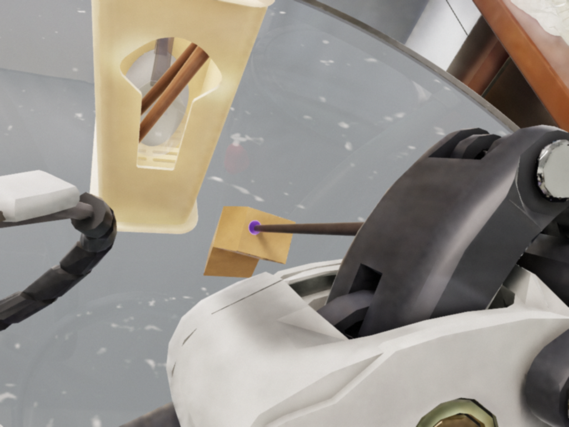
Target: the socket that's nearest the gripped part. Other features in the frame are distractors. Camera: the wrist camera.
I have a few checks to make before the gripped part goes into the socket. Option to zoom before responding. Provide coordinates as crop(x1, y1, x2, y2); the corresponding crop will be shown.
crop(210, 190, 310, 290)
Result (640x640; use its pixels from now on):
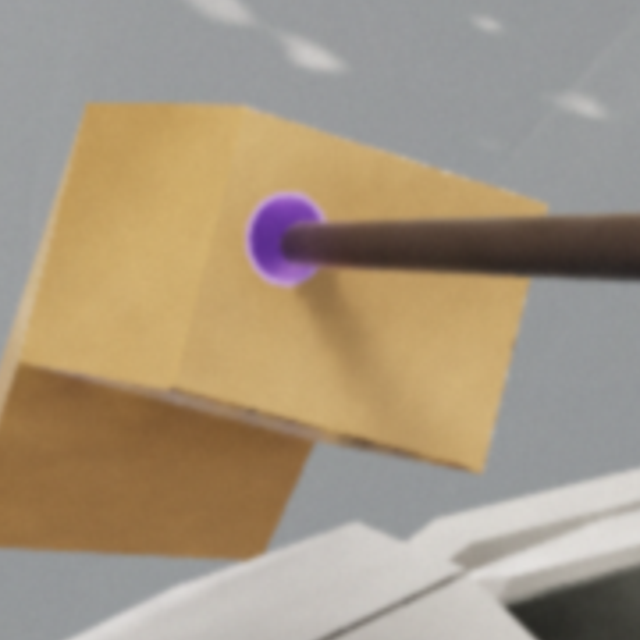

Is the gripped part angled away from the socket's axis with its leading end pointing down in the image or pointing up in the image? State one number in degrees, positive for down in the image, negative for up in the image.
3

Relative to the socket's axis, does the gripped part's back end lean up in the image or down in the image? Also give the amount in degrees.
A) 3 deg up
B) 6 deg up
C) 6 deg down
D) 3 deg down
A

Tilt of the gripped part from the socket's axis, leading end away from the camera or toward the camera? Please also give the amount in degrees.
4 deg toward

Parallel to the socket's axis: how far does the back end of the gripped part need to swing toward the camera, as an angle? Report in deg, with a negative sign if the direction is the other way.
4

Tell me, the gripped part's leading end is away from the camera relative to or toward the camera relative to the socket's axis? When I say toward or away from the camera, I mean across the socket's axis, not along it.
Away

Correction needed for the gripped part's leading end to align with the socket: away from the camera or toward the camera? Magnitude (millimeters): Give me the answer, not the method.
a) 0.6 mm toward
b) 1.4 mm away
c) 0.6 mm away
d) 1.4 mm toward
a
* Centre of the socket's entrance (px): (287, 238)
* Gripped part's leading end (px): (294, 244)
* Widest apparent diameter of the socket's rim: 84 px
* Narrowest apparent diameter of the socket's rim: 74 px
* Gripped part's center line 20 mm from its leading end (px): (436, 245)
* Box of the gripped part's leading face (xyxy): [275, 222, 313, 267]
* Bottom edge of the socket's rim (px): (283, 280)
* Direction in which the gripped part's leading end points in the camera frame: [-0.58, 0.02, 0.82]

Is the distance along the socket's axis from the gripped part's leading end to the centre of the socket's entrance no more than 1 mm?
Yes
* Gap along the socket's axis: 0.1 mm
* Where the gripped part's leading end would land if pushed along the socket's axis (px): (293, 244)
